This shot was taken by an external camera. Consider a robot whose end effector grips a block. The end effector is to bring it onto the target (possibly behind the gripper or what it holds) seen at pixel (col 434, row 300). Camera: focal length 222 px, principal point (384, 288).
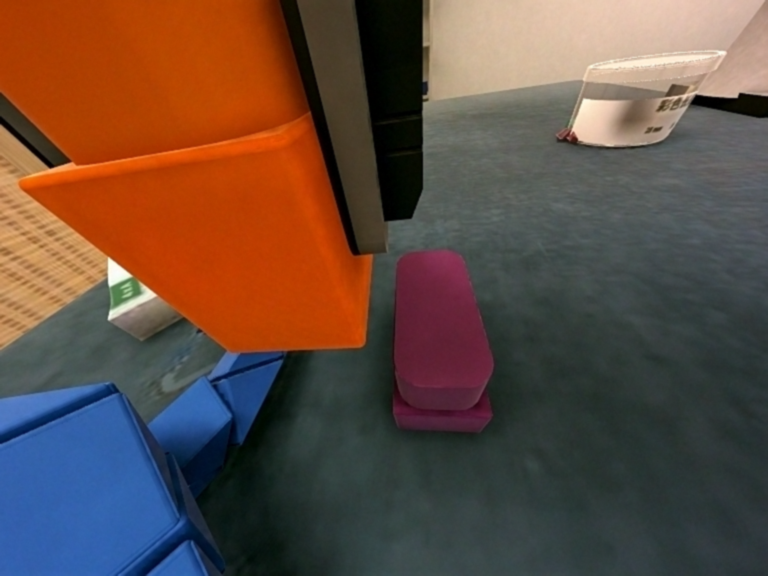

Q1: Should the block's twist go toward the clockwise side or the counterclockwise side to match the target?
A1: clockwise

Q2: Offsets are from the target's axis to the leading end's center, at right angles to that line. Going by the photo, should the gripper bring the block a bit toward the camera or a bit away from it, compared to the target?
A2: A bit toward the camera, 7.5 mm.

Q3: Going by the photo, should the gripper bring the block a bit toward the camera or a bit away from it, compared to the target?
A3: A bit toward the camera, 7.5 mm.

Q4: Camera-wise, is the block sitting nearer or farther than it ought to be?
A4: farther

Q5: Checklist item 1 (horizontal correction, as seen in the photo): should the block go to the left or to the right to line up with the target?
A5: Right

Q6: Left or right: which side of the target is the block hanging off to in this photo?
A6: left

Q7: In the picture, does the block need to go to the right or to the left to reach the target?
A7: It needs to go to the right.
